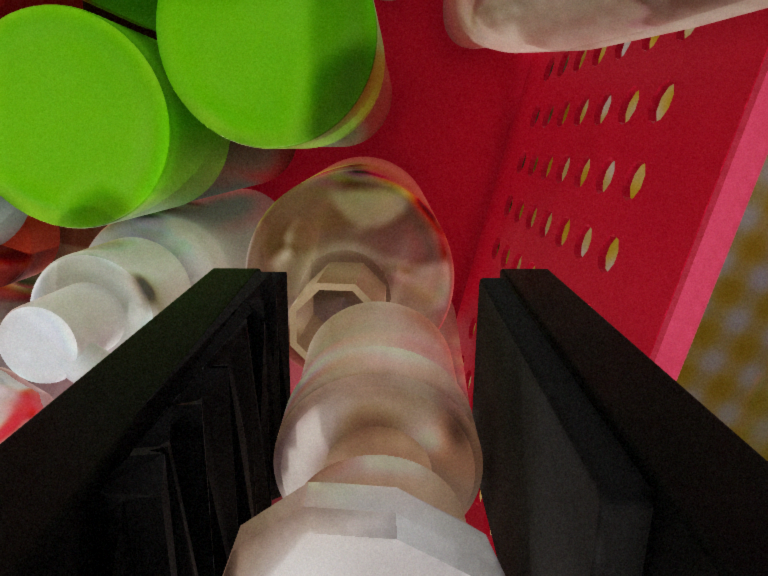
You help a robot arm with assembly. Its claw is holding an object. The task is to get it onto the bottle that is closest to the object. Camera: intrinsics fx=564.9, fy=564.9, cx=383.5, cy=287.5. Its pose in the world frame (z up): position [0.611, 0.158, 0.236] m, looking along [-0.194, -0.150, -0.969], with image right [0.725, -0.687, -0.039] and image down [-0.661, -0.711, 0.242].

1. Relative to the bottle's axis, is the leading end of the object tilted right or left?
left

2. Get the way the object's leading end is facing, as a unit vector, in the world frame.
[0.04, 0.06, -1.00]

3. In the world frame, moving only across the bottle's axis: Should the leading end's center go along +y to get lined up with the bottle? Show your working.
Move right ≈ -9.3 mm, along [0.53, -0.85, 0.00]
Move to the far side ≈ 3.2 mm, along [-0.85, -0.53, 0.00]
y: -9.3 × -0.85 + 3.2 × -0.53 = 6.2 mm
Final answer: yes

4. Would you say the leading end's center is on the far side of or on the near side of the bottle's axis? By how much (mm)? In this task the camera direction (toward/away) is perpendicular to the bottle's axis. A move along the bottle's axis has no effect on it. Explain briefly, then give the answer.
Leading end at [379, 371], bottle at [335, 329]
Gap along the axis ≈ 23.3 mm
Pushed straight on, it lands at [384, 326]
Its miss has a component of 15.3 px to the near side
Scale that way ≈ 4.74 px/mm
Offset = 15.3 / 4.74 = 3.2 mm
Final answer: near side, 3.2 mm

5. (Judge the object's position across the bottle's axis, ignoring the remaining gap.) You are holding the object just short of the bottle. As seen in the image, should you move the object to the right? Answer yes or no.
No

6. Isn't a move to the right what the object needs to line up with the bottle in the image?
No

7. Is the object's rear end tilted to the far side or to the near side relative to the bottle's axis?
far side

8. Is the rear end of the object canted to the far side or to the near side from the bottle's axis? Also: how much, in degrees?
far side, 4 degrees

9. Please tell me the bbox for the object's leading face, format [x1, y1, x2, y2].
[305, 301, 452, 435]

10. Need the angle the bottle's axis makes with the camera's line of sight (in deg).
20 degrees

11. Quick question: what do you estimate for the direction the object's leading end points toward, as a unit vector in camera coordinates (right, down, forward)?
[0.02, -0.31, 0.95]

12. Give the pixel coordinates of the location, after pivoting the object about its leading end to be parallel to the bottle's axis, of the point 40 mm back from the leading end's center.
[358, 539]
